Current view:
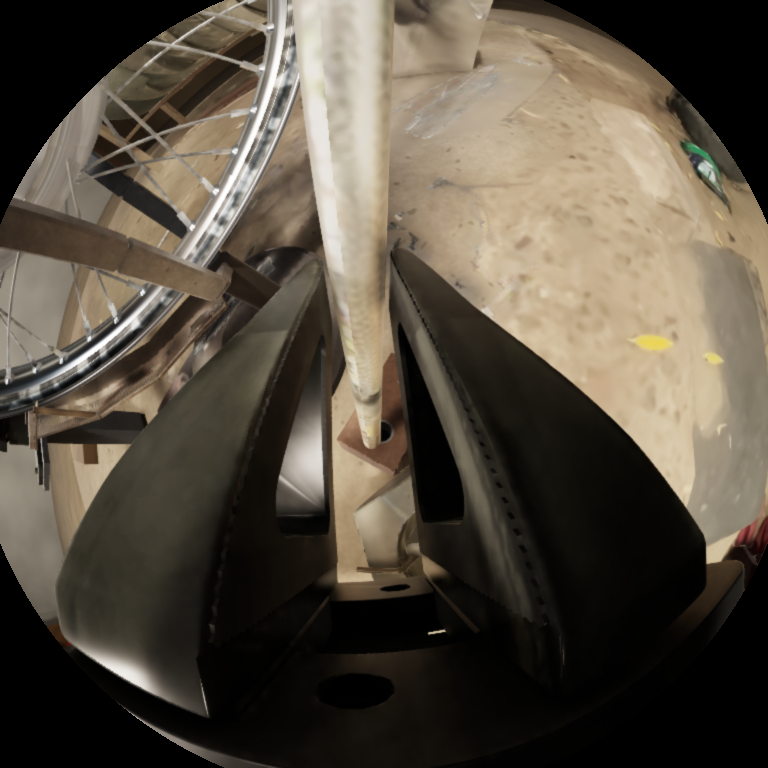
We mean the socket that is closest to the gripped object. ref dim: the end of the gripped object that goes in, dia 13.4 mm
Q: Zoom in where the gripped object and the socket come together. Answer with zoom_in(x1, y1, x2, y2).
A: zoom_in(300, 390, 400, 490)
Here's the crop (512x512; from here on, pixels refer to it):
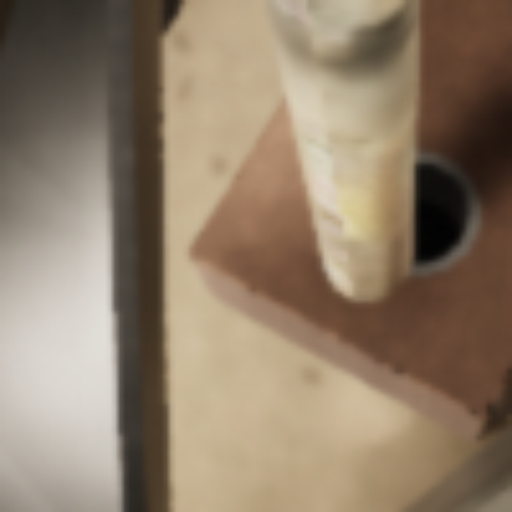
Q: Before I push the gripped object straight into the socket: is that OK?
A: Not yet. Move the gripped object 7.2 mm right and 7.5 mm up in the image. Then slide it straight in.
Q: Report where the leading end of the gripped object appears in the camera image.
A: [368, 258]
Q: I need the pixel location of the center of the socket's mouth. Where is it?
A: [415, 212]
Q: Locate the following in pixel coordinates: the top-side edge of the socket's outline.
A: [416, 160]
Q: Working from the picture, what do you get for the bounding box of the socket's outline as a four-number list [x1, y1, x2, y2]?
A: [362, 162, 469, 263]
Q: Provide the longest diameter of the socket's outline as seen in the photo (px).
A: 108
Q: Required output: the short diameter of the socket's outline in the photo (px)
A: 101
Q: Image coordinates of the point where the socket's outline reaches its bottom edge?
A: [415, 264]
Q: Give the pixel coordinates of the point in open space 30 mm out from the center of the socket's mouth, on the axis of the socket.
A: [417, 153]
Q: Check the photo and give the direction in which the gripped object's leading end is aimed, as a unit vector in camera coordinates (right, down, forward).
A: [-0.02, 0.41, 0.91]
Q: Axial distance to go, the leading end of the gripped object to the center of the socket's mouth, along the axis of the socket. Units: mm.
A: Unclear at this size: about 0 to 9 mm. A closer look would help.
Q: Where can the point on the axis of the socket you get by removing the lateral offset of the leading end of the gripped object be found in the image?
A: [415, 210]
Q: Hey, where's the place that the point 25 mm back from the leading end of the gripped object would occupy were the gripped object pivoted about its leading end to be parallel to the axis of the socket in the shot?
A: [363, 214]
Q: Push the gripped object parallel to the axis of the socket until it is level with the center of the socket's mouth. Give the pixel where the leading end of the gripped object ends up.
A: [368, 259]
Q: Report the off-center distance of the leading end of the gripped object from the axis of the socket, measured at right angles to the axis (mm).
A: 10.5
